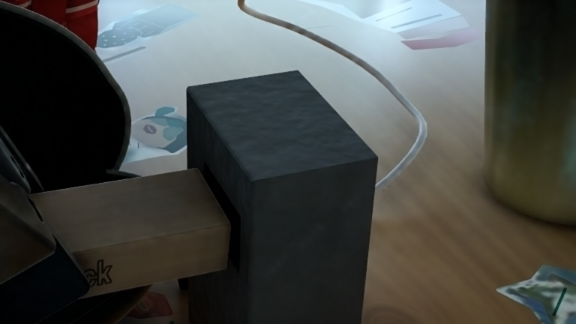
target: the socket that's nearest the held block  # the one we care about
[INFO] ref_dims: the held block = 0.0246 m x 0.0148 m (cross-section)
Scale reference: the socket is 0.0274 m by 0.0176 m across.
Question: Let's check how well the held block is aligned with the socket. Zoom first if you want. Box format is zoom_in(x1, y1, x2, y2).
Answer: zoom_in(0, 14, 310, 324)
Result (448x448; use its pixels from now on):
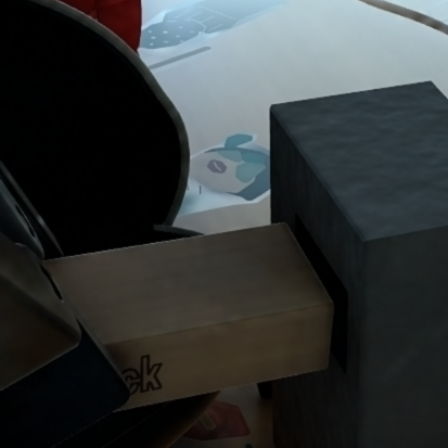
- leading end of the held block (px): [307, 293]
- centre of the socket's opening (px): [320, 291]
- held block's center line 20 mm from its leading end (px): [198, 313]
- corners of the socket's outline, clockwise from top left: [295, 211], [348, 292], [346, 376], [295, 291]
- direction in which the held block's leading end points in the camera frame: [0.91, -0.15, 0.39]
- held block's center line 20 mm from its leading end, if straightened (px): [197, 315]
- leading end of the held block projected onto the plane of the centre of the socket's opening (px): [320, 291]
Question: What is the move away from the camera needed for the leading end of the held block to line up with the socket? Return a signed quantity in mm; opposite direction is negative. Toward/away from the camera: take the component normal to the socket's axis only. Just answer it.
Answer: 0.2
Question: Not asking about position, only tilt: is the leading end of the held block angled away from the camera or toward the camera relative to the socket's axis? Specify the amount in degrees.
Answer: away, 3°
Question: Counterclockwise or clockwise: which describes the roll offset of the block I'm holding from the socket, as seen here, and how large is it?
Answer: Clockwise, 5°.
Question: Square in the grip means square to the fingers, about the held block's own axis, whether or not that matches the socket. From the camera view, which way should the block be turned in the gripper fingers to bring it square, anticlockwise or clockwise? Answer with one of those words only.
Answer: clockwise
